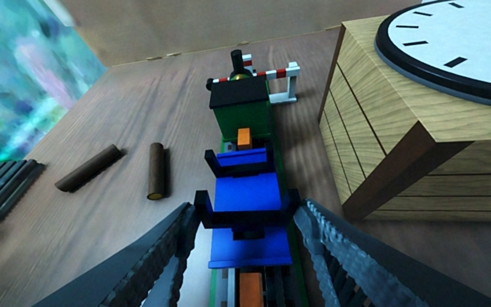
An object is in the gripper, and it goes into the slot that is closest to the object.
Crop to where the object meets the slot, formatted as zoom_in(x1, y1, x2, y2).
zoom_in(180, 150, 280, 250)
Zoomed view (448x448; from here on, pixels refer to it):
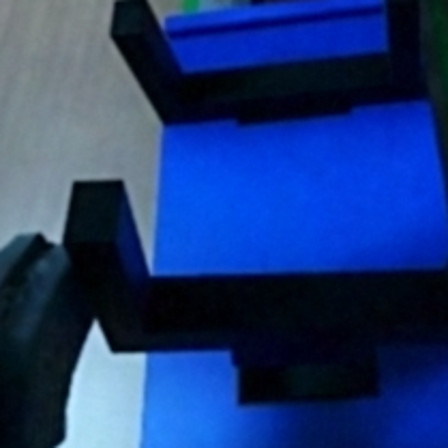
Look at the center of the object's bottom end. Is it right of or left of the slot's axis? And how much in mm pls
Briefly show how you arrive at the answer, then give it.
Bottom at (297, 343), slot at (305, 363)
Gap along the axis ≈ 12.0 mm
Pushed straight in, it lands at (307, 360)
Its miss has a component of 2.0 px right
Scale that way ≈ 5.88 px/mm
Offset = 2.0 / 5.88 = 0.3 mm
So: 0.3 mm right
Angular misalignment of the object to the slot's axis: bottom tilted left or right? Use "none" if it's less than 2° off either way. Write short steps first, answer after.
Bottom at (297, 343)
30 mm back along its center line: (301, 256)
If it were straight, that would be at (263, 285)
The difference has a component of 37.5 px right
At about 7.86 px/mm, that's 37.5 / 7.86 = 4.8 mm
Its tail end leans asin(4.8 / 30) = 9° that way, so its bottom points left
So: Left
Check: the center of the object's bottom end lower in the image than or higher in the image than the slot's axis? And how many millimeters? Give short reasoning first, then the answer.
Bottom at (297, 343), slot at (305, 363)
Gap along the axis ≈ 12.0 mm
Pushed straight in, it lands at (307, 360)
Its miss has a component of 2.8 px up in the image
Scale that way ≈ 6.42 px/mm
Offset = 2.8 / 6.42 = 0.4 mm
So: 0.4 mm higher
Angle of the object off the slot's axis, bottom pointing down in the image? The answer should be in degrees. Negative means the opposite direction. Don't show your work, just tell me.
7
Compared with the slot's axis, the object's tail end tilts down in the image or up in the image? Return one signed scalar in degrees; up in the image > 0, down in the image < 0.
7
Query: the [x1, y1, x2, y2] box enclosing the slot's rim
[242, 327, 373, 400]
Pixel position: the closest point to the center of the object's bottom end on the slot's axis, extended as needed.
(295, 346)
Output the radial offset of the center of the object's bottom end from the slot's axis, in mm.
0.5
